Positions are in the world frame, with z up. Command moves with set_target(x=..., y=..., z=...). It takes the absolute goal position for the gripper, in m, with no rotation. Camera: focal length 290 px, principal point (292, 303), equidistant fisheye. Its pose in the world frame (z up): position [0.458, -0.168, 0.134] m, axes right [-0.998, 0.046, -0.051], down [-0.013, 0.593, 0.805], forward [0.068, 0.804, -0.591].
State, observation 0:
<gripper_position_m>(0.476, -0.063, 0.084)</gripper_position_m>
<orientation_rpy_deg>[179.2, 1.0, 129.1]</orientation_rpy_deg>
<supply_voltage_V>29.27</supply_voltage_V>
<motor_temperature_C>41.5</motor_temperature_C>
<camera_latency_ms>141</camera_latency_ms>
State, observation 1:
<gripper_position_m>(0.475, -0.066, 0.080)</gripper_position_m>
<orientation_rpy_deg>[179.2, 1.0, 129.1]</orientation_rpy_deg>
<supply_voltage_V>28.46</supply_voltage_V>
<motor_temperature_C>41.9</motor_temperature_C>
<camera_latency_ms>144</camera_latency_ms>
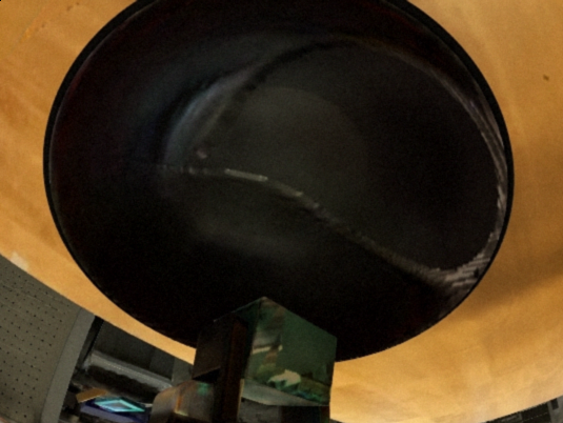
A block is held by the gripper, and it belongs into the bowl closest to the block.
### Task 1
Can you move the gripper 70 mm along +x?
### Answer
set_target(x=0.545, y=-0.066, z=0.080)

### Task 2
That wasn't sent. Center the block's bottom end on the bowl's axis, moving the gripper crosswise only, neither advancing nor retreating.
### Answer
set_target(x=0.475, y=-0.100, z=0.080)

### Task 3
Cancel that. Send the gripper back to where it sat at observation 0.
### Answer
set_target(x=0.476, y=-0.063, z=0.084)
